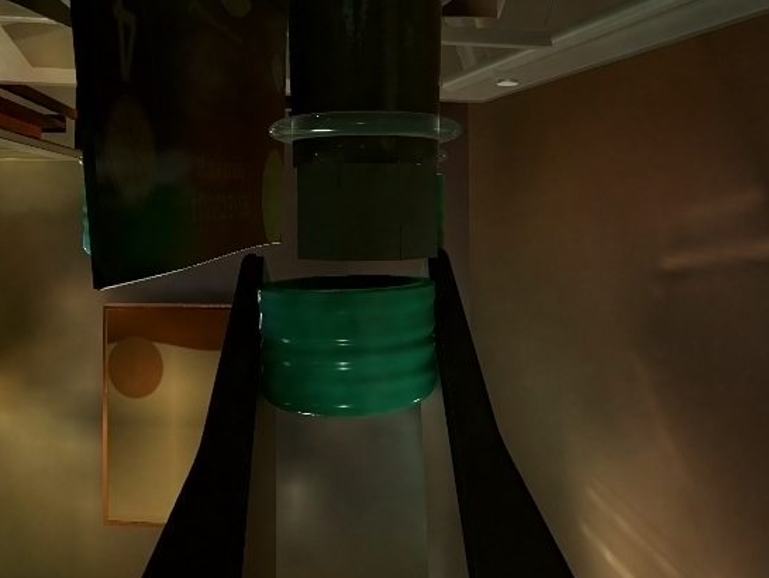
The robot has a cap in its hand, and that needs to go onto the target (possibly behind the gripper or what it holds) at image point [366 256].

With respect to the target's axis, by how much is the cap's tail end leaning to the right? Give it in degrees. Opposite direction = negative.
+1
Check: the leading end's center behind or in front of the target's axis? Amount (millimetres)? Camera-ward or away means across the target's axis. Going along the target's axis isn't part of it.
Hard to tell from this view: somewhere between 1.0 mm in front and 12.0 mm behind. A closer look or another angle would help.
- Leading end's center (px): [346, 281]
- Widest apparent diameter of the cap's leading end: 178 px
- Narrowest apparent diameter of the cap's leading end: 17 px
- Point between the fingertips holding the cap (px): [351, 264]
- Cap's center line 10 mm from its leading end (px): [348, 351]
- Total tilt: 1°
